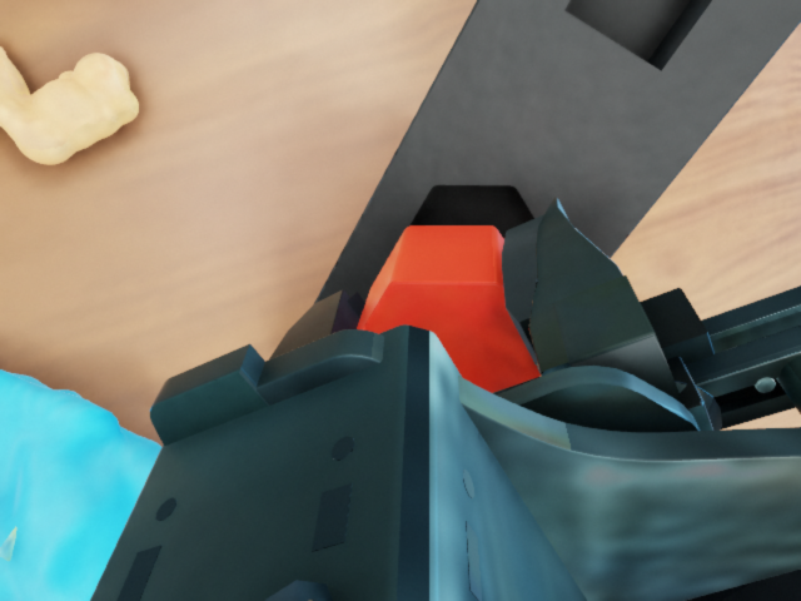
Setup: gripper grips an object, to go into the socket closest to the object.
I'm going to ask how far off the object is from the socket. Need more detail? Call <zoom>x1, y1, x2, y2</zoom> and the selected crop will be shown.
<zoom>240, 110, 570, 440</zoom>
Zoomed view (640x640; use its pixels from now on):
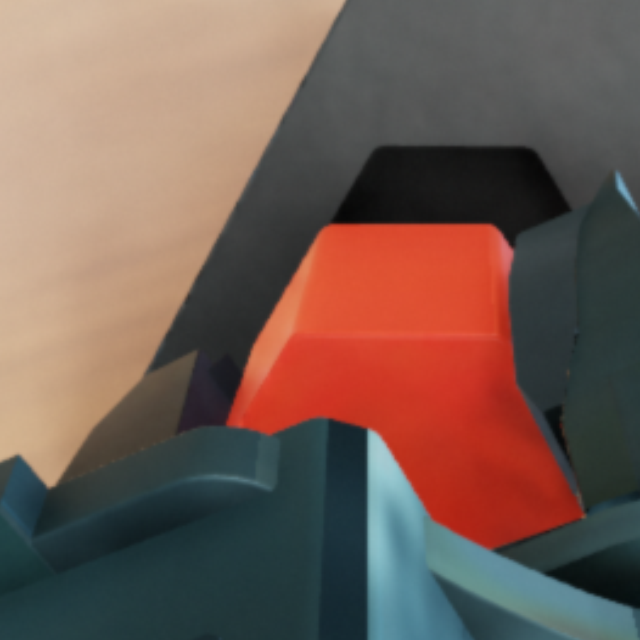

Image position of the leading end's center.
[412, 353]

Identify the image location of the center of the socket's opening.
[454, 271]

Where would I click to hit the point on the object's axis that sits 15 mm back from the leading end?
[407, 422]

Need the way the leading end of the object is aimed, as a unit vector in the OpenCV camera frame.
[0.11, -0.46, 0.88]

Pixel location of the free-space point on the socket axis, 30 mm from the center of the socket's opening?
[434, 386]

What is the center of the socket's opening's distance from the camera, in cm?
14.4 cm

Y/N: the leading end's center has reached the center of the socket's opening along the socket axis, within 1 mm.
no

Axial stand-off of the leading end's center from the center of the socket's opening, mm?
17 mm

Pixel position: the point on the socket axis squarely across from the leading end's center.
[443, 331]

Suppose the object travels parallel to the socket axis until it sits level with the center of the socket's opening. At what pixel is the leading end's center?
[426, 291]

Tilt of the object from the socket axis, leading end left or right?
left

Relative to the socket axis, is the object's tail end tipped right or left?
right

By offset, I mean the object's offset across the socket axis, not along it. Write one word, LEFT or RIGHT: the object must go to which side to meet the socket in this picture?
RIGHT

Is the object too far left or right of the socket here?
left

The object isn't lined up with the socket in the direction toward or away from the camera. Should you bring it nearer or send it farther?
Nearer

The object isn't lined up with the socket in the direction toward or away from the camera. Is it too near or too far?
Too far
